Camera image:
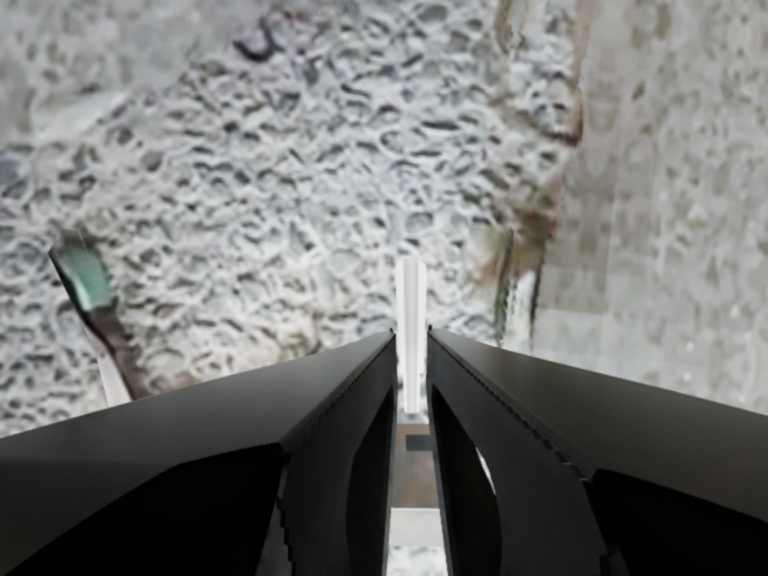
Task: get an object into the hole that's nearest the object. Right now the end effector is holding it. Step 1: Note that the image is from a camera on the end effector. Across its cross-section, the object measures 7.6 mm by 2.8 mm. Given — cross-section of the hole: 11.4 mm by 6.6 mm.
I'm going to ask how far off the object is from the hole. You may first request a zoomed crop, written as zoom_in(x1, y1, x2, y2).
zoom_in(350, 330, 510, 490)
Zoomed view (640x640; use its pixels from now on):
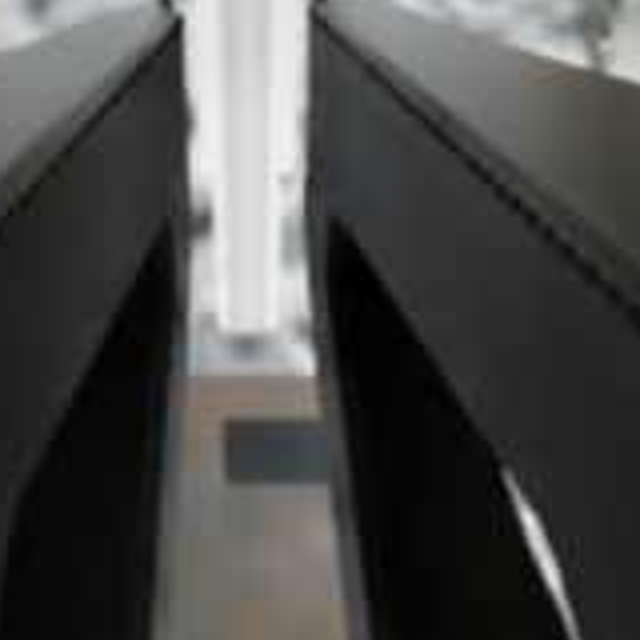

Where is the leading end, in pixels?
[247, 316]

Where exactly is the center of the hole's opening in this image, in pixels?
[278, 450]

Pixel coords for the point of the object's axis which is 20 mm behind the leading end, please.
[246, 189]

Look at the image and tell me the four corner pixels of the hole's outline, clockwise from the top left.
[222, 418], [331, 418], [338, 484], [224, 484]

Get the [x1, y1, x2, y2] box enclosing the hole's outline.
[222, 418, 338, 484]

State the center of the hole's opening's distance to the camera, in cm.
13.1 cm

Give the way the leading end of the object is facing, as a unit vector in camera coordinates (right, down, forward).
[0.06, 0.80, 0.60]

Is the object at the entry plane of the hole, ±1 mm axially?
no

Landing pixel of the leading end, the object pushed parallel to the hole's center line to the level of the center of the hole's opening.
[248, 420]

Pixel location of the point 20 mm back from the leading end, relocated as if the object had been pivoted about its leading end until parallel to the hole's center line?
[244, 179]

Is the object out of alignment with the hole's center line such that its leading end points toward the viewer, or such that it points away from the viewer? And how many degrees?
3° away

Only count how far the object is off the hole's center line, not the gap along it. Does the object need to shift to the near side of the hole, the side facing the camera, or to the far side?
near

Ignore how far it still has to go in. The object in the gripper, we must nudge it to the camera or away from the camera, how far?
To the camera, 3 mm.

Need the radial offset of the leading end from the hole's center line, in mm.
4
